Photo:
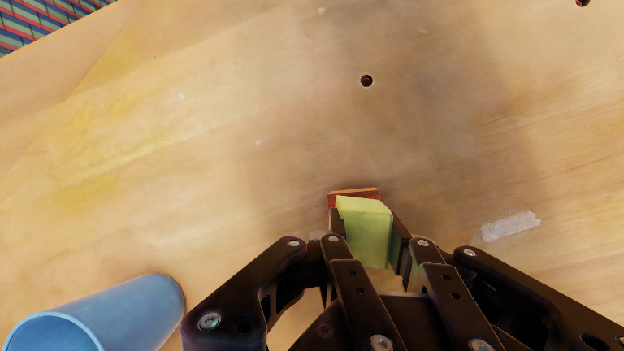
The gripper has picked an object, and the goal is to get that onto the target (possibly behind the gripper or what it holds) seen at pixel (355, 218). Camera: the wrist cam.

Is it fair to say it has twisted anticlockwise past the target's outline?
No
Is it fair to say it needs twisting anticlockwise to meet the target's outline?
Yes
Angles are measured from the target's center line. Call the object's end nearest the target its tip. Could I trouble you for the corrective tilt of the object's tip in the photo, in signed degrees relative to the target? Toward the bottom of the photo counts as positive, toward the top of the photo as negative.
+11°
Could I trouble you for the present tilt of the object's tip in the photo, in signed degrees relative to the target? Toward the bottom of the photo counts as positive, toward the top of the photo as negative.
-11°
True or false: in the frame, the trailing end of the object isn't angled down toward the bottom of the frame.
False
